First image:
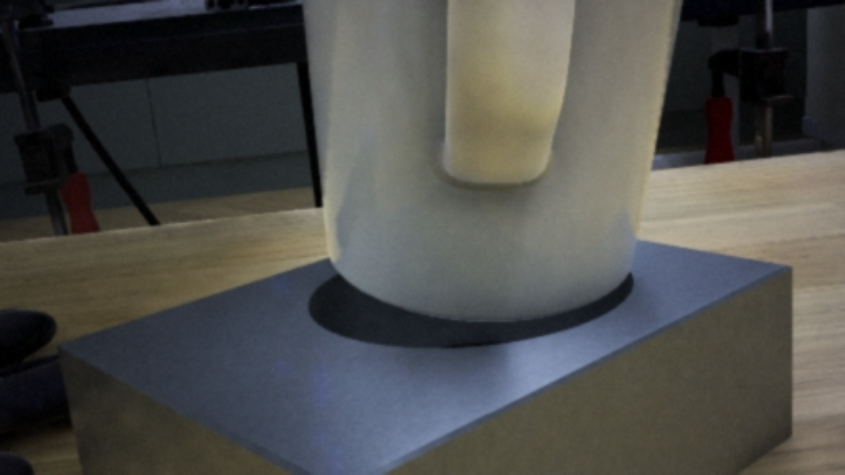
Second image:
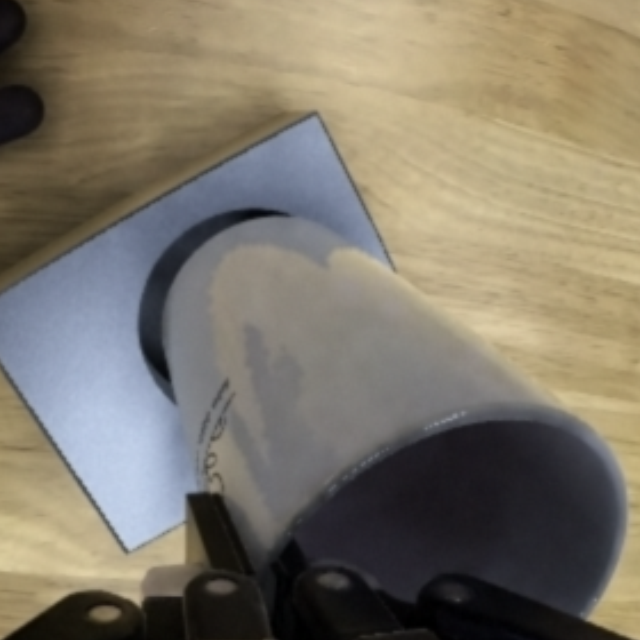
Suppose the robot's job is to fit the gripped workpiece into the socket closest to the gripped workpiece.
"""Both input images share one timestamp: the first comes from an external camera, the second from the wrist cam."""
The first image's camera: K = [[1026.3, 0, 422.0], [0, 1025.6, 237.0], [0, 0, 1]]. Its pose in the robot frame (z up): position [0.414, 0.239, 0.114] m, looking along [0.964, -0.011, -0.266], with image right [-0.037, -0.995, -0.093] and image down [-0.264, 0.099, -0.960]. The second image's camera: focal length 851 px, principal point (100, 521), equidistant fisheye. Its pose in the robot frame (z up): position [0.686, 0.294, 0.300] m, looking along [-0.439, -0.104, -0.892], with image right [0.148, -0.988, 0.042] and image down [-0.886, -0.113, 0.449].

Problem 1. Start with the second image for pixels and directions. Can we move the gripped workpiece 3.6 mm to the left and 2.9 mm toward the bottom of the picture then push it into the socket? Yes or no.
No. Tilt the gripped workpiece's rear end 4° to the left and 11° toward the top of the picture, pivoting on its leading end. Then make that move, and push it straight in.
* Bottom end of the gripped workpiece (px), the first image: (479, 251)
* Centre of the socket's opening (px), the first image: (469, 286)
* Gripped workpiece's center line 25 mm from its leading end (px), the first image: (483, 148)
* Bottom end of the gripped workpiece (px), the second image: (269, 319)
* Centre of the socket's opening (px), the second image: (252, 322)
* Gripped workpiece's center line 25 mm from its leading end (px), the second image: (294, 355)
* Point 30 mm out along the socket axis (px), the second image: (274, 347)
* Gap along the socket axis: 6.9 mm
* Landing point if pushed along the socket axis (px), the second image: (264, 314)
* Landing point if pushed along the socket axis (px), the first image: (481, 280)
